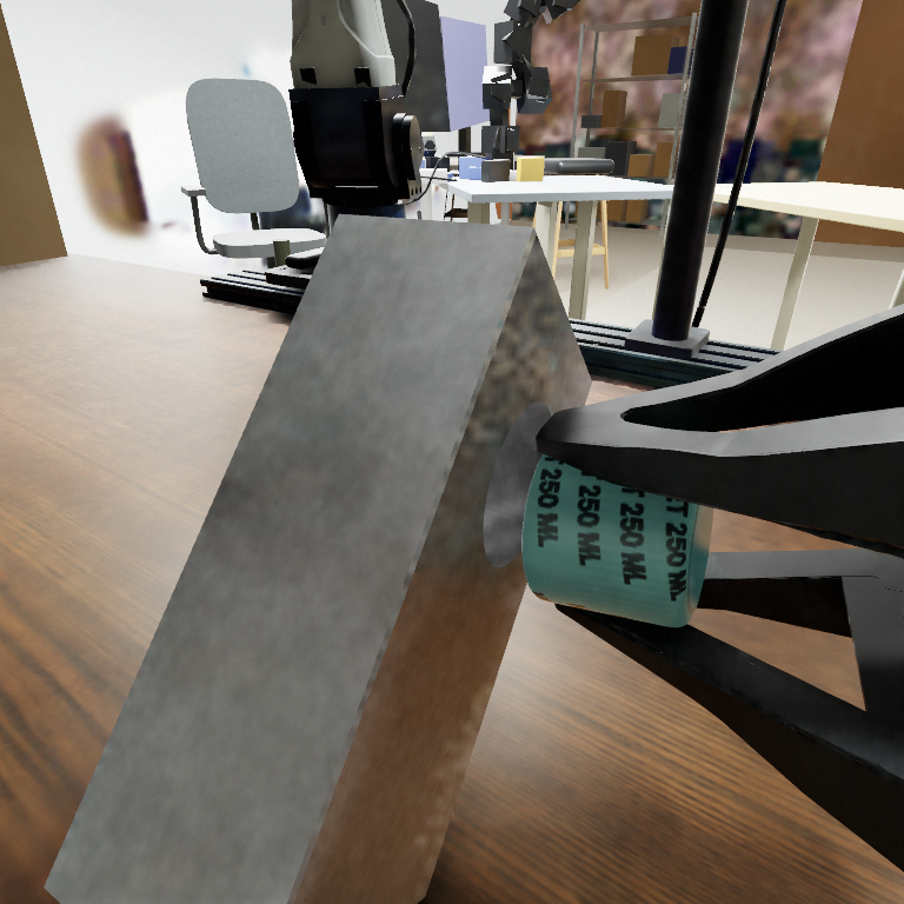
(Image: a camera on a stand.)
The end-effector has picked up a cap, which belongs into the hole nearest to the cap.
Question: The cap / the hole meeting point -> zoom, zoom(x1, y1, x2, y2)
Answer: zoom(430, 320, 790, 680)
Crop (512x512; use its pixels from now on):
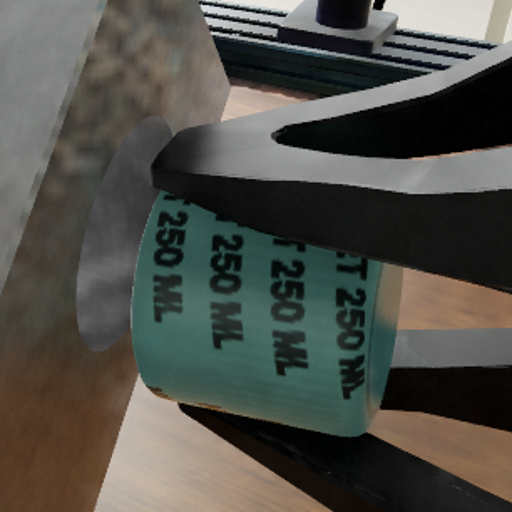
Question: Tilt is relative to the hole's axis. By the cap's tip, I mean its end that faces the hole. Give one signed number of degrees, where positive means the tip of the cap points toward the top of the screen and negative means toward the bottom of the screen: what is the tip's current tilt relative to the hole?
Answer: -6
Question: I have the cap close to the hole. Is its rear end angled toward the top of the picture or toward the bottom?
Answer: Top
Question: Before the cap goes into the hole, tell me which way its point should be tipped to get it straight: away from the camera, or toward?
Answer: Toward
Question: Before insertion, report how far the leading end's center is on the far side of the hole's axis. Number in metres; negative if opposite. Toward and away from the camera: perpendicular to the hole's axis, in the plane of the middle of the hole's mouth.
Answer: 0.0040
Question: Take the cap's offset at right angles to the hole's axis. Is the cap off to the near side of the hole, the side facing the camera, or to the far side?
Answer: far
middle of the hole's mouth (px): (131, 234)
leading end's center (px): (173, 277)
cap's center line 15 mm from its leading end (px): (280, 295)
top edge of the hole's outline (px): (163, 118)
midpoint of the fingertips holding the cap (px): (191, 272)
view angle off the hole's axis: 71°
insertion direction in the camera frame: [-0.87, -0.23, 0.44]
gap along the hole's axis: 0.0064 m
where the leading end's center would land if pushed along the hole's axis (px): (132, 265)
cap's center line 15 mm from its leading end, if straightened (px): (279, 308)
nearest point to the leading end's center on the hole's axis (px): (173, 246)
